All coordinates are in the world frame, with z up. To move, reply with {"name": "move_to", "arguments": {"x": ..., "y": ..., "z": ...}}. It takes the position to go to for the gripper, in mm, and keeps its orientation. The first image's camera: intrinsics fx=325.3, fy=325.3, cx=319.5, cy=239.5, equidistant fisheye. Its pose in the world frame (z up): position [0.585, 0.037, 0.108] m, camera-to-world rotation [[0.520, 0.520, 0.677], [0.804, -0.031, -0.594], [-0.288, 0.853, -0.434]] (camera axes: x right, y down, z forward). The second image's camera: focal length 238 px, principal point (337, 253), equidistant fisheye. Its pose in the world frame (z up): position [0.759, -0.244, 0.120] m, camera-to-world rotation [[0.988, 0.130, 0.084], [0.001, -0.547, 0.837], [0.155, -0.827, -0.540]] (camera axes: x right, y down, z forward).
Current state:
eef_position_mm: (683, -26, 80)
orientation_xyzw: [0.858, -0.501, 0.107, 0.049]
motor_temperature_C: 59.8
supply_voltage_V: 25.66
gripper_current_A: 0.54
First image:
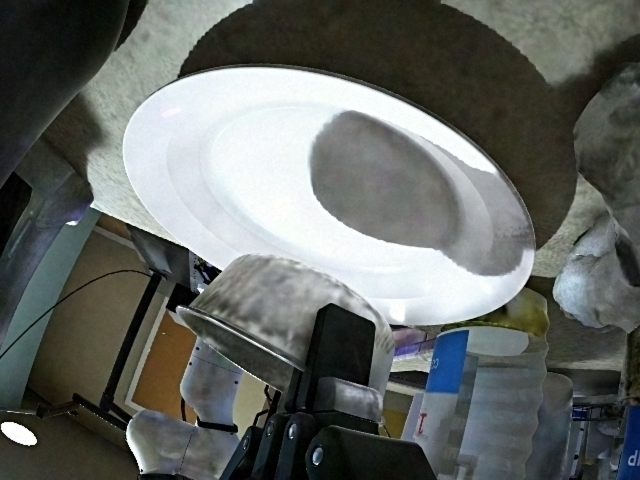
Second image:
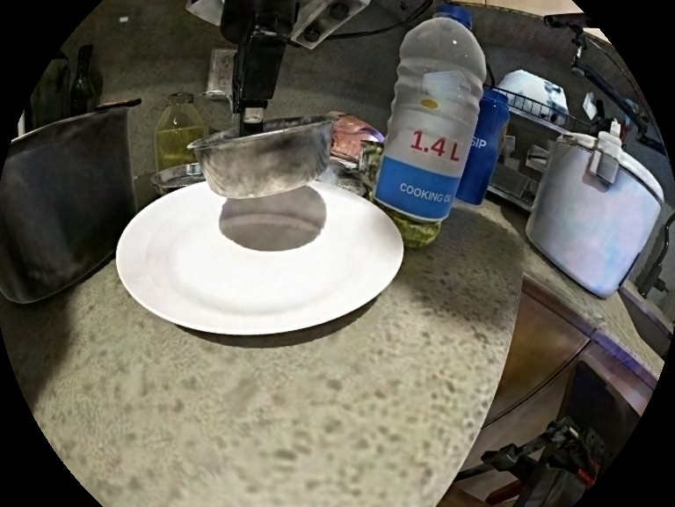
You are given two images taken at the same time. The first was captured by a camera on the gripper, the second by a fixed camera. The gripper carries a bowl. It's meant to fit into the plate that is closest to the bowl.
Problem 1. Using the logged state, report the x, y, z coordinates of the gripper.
(683, -26, 80)
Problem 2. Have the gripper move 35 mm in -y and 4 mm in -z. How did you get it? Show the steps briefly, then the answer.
Now at (683, -26, 80)
Move by (0, -35, -4)
x: 683 + 0 = 683
y: -26 - 35 = -61
z: 80 - 4 = 76
Final answer: {"name": "move_to", "arguments": {"x": 683, "y": -61, "z": 76}}
